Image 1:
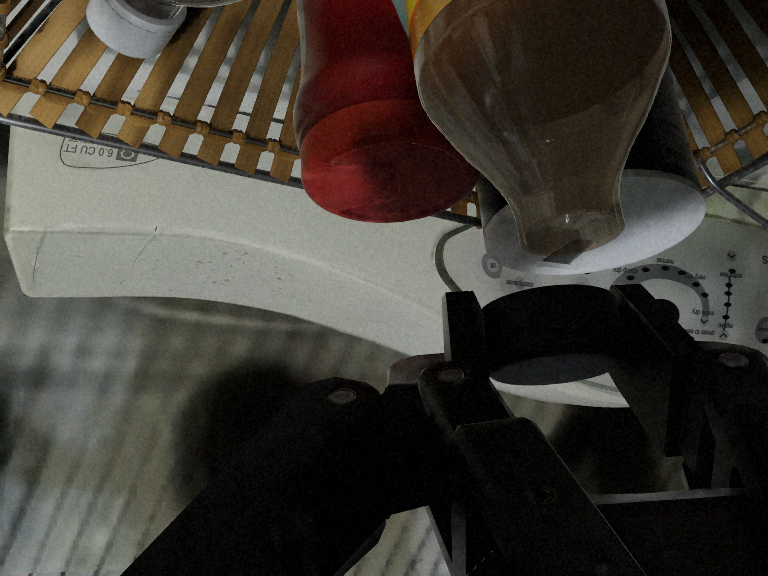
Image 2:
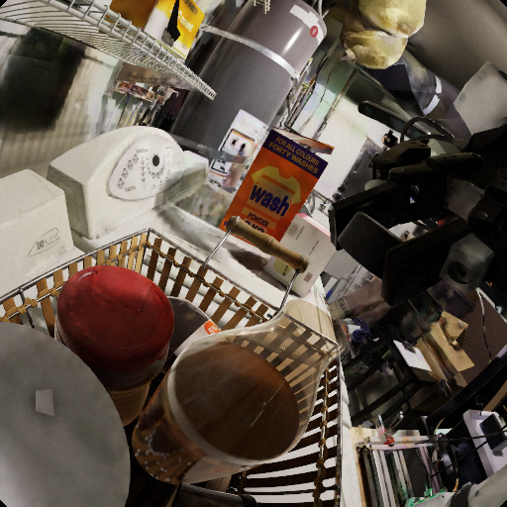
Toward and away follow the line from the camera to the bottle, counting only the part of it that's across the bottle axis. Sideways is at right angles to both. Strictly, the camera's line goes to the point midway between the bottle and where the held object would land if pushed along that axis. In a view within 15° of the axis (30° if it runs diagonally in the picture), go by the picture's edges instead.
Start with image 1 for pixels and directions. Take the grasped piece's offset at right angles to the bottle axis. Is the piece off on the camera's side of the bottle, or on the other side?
the camera's side
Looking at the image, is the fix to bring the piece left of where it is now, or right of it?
The fix is to bring it right.
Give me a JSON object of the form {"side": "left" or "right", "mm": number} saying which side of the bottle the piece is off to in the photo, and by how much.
{"side": "left", "mm": 8.4}
